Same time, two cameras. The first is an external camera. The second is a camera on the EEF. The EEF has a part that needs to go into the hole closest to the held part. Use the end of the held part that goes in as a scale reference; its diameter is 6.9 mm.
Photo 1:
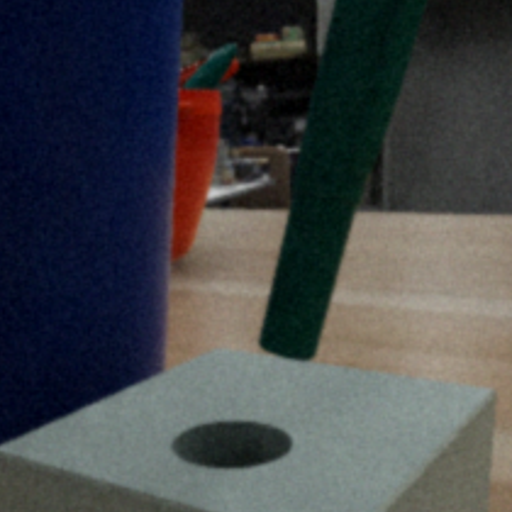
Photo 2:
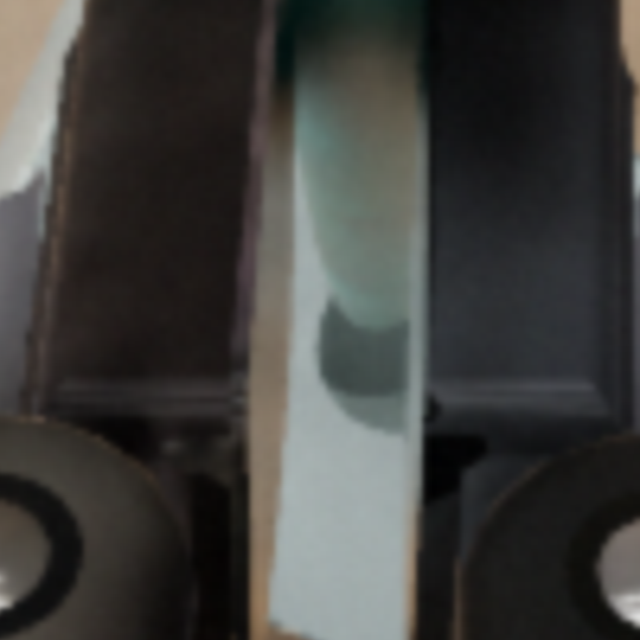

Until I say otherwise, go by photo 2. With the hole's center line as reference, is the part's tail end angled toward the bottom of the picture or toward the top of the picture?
Up

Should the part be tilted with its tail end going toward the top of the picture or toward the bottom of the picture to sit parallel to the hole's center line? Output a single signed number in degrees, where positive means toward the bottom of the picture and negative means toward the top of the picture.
14

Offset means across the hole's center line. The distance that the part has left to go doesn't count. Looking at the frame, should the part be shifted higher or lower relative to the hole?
Lower

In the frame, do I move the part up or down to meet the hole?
down

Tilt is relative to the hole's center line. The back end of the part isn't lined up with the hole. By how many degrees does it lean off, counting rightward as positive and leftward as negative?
-7°

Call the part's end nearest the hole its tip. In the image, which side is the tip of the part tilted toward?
Right

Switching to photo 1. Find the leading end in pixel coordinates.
(285, 354)

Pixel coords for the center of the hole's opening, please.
(231, 443)

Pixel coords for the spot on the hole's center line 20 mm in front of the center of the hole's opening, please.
(225, 249)

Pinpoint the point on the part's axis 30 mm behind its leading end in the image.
(364, 50)

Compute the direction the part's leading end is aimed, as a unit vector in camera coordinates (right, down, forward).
[-0.23, 0.95, 0.21]

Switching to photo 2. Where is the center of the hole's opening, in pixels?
(404, 345)

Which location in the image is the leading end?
(378, 287)

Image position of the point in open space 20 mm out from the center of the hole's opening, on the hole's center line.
(445, 390)

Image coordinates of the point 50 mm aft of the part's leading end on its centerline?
(375, 179)

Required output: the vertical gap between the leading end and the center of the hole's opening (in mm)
9 mm

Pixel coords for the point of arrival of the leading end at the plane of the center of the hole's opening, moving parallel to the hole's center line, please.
(362, 270)

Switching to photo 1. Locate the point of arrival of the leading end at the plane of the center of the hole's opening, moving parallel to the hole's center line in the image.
(286, 433)

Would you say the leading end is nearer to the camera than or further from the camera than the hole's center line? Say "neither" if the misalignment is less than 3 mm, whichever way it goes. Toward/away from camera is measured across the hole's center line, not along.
neither

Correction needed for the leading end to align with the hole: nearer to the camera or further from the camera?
Nearer

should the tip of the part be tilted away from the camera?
yes

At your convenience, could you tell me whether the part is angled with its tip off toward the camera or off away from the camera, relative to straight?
Toward
